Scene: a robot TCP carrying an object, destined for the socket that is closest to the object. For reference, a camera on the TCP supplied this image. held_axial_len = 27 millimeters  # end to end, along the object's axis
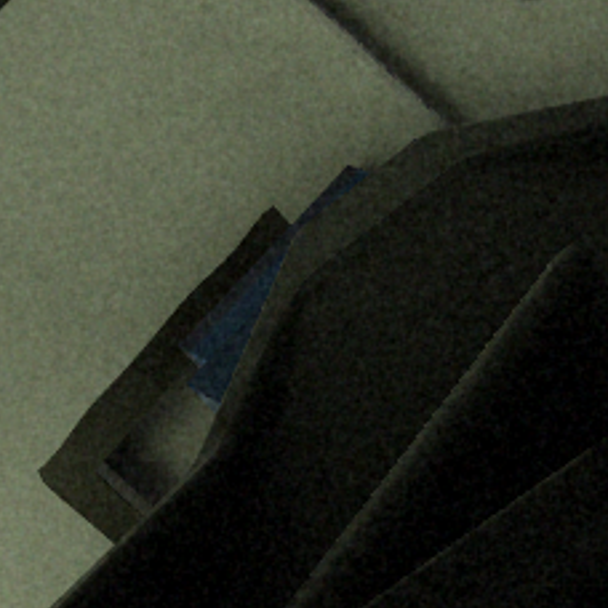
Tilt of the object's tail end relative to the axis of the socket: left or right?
Right
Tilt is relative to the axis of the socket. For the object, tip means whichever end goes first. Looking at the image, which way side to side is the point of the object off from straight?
Left
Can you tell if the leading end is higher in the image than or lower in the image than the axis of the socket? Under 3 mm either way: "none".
Higher
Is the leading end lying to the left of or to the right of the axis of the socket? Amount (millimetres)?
Right, 4.0 mm
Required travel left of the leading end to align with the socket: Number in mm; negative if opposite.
4.0
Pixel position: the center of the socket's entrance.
[239, 416]
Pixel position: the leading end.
[303, 295]
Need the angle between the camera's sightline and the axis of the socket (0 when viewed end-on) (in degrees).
5°
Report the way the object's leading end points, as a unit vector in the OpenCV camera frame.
[-0.39, 0.05, 0.92]
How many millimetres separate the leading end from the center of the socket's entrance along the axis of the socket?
Unclear from nearly end-on: roughly 0 to 11 mm. A look from the side would help.
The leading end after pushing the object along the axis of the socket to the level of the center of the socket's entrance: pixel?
[298, 293]
